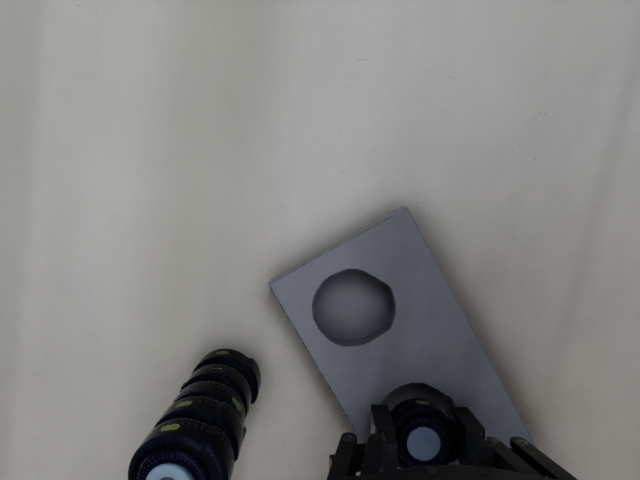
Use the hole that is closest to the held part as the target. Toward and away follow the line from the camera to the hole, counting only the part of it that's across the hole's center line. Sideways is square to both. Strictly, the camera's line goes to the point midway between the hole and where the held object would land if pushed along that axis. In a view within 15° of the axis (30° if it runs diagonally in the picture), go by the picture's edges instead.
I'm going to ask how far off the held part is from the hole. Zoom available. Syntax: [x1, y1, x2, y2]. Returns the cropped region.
[350, 330, 500, 480]
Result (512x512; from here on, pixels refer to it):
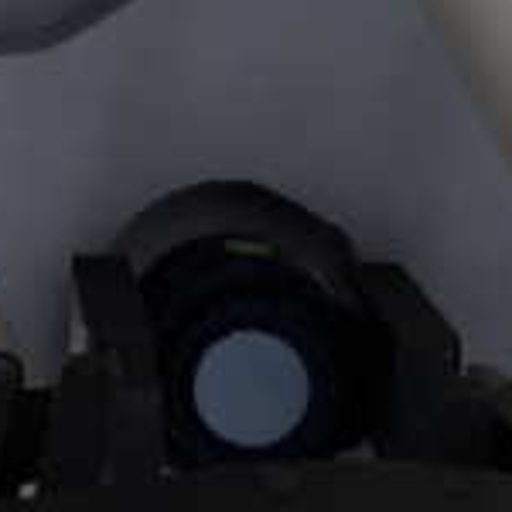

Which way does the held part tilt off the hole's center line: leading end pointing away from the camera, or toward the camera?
Away

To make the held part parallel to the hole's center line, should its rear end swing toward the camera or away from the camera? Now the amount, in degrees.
Away, 7°

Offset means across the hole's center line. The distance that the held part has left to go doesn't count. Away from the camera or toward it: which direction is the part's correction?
Toward the camera.

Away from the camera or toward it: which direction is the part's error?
Away from the camera.
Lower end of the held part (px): [236, 343]
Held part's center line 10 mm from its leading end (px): [254, 380]
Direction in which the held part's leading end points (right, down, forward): [0.02, 0.00, 1.00]
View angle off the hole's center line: 33°
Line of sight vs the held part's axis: 27°
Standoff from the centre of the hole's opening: 3 mm
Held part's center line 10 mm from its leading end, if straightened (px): [255, 391]
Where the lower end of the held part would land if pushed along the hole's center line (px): [231, 328]
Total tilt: 8°
